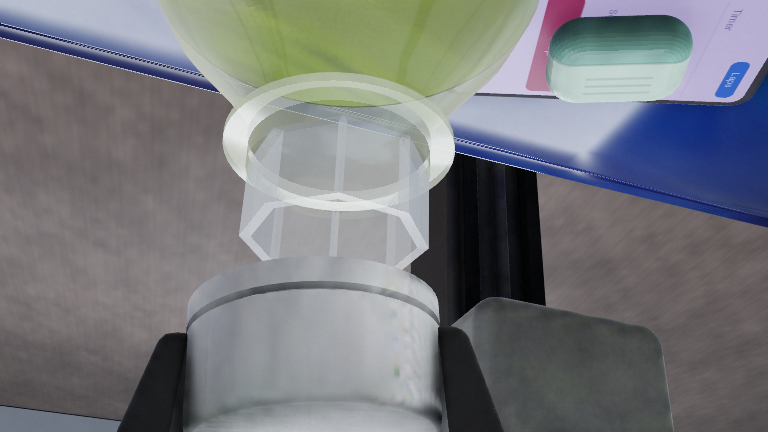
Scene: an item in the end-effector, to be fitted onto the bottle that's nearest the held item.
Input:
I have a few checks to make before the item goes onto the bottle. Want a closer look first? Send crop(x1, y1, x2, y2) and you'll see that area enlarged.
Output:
crop(190, 72, 550, 432)
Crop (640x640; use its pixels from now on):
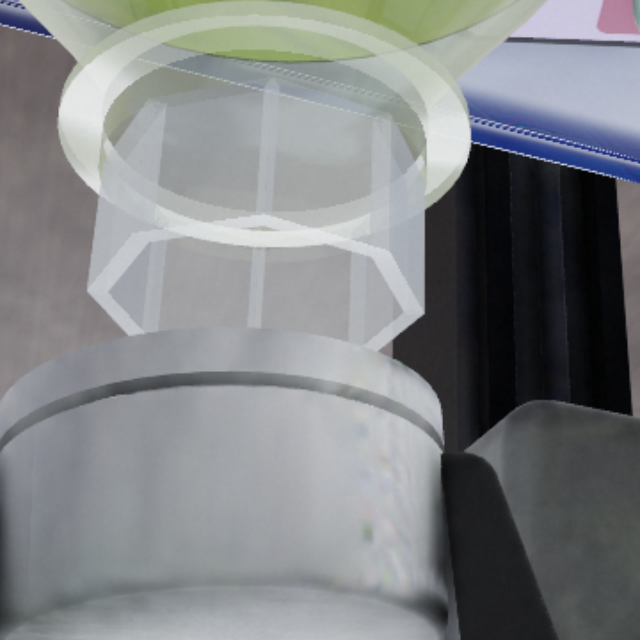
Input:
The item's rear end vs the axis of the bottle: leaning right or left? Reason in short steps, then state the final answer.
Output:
Leading end at [221, 427]
10 mm back along its center line: [222, 565]
If it were straight, that would be at [211, 565]
The difference has a component of 11.2 px right
At about 15.0 px/mm, that's 11.2 / 15.0 = 0.7 mm
Its rear end leans asin(0.7 / 10) = 4° that way, so its leading end points left
So: right
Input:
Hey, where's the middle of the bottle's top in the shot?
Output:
[255, 301]
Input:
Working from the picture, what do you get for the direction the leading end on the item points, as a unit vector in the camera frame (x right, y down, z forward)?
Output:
[-0.04, -0.87, 0.49]
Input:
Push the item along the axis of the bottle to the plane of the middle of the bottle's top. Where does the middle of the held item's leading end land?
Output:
[231, 300]
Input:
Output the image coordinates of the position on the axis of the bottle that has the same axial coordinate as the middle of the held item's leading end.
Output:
[246, 429]
